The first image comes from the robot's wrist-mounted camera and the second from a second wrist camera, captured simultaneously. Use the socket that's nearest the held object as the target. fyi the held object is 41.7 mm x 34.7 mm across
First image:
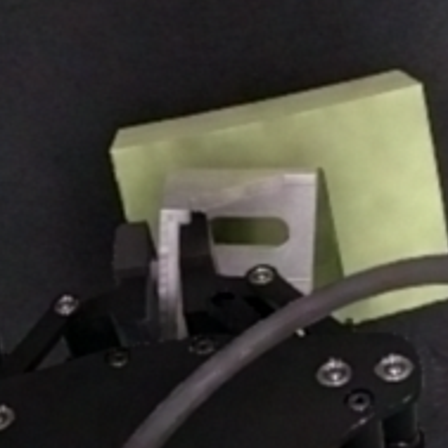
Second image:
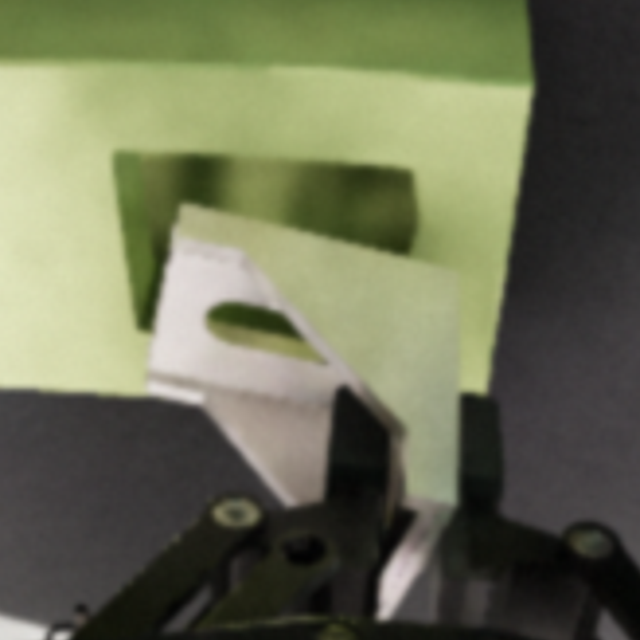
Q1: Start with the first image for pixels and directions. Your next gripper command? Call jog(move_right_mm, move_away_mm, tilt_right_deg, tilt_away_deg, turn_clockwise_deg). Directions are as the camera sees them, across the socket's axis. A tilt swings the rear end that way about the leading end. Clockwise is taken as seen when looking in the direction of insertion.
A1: jog(4.8, 7.2, 0, 1, -13)
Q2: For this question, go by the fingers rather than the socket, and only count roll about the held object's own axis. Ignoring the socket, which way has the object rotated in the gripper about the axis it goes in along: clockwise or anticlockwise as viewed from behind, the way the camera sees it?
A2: clockwise
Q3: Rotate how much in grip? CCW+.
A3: +11.9°
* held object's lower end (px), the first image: [237, 225]
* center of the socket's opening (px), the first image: [258, 242]
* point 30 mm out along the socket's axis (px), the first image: [267, 286]
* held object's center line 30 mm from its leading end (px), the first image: [243, 265]
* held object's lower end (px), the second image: [300, 305]
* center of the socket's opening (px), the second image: [271, 254]
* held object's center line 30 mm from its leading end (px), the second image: [279, 474]
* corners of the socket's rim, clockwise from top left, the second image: [109, 150], [430, 165], [414, 349], [136, 331]
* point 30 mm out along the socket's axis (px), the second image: [245, 418]
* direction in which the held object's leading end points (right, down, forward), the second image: [0.10, -0.80, 0.59]
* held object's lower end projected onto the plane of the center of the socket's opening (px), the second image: [302, 293]
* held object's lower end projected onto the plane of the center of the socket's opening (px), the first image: [237, 222]
